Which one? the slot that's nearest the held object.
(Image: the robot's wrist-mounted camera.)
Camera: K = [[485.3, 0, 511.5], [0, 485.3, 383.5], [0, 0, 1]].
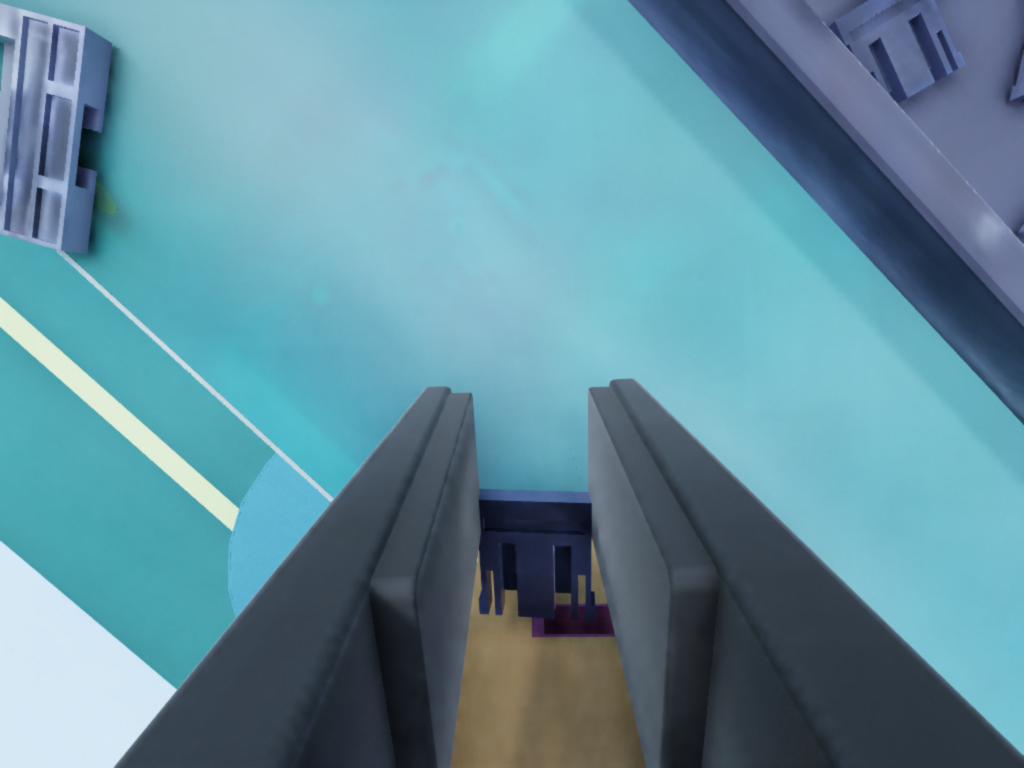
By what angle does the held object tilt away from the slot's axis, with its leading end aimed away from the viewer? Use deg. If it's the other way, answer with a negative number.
6.7

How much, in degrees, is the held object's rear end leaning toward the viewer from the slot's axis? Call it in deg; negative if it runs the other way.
6.7

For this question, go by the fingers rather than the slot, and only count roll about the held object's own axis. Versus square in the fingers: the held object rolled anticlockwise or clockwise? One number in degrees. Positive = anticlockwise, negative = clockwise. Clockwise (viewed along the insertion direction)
-6.7

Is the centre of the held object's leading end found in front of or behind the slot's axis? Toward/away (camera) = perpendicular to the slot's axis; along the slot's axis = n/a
In front

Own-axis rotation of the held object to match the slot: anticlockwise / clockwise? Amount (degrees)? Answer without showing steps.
Anticlockwise, 5.8°

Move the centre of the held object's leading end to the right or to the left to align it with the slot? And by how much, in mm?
Right, 12.0 mm

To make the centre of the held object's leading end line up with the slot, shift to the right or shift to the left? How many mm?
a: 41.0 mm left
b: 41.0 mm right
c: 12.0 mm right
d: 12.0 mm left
c
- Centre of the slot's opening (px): (610, 619)
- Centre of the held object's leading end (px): (537, 610)
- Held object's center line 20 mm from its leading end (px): (533, 499)
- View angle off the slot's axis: 55.5°
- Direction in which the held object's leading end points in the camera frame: [0.04, 0.96, 0.27]
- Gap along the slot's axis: 4.1 mm
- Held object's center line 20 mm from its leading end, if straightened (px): (534, 492)
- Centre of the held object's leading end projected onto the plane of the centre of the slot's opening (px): (537, 633)
